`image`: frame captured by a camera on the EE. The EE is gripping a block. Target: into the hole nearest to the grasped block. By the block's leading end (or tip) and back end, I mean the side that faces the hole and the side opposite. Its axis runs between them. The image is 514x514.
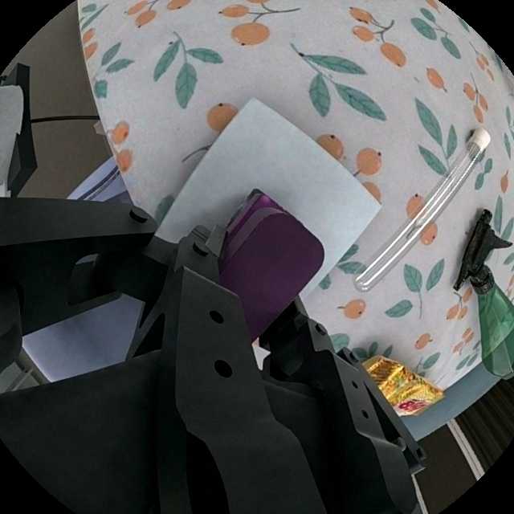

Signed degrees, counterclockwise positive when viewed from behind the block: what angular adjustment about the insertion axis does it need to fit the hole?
+2

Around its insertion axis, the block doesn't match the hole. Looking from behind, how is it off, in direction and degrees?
Clockwise by 2°

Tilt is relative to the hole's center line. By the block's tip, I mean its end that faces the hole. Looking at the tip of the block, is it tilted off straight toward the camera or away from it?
Away

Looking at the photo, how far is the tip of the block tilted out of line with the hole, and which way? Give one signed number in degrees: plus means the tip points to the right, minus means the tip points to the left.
-7°

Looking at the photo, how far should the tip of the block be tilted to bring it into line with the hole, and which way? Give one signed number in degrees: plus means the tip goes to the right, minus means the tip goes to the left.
7°
